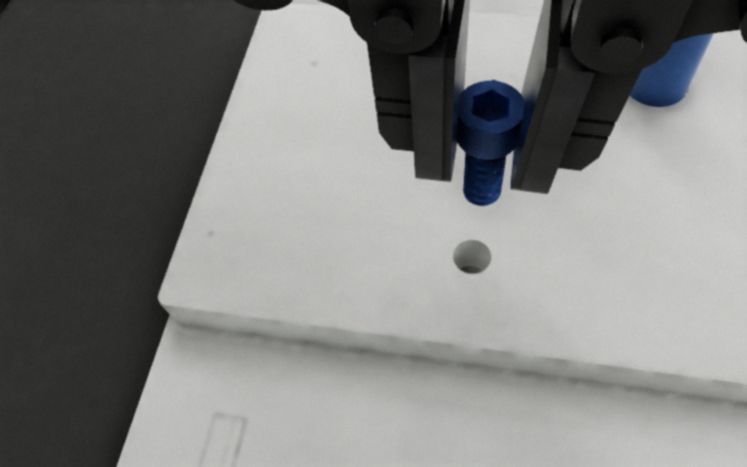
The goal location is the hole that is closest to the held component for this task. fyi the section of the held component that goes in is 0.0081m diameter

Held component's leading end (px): x=482, y=191
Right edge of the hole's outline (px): x=491, y=257
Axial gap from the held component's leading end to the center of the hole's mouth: 20 mm
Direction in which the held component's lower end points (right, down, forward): [0.09, 0.50, 0.86]
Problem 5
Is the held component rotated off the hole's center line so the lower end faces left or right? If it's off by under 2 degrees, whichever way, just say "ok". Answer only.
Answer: ok
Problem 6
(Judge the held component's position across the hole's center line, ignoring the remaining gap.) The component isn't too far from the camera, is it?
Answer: Yes, it is.
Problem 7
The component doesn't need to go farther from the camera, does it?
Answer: No, it doesn't.
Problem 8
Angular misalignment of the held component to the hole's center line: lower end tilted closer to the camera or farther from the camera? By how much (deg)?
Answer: 1 degree closer
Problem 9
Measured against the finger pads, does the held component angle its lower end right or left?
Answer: Right
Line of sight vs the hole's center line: 27 degrees
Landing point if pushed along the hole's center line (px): x=478, y=236
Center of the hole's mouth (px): x=472, y=256
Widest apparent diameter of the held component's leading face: 38 px
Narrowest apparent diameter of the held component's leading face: 31 px
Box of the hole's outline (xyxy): [453, 240, 490, 273]
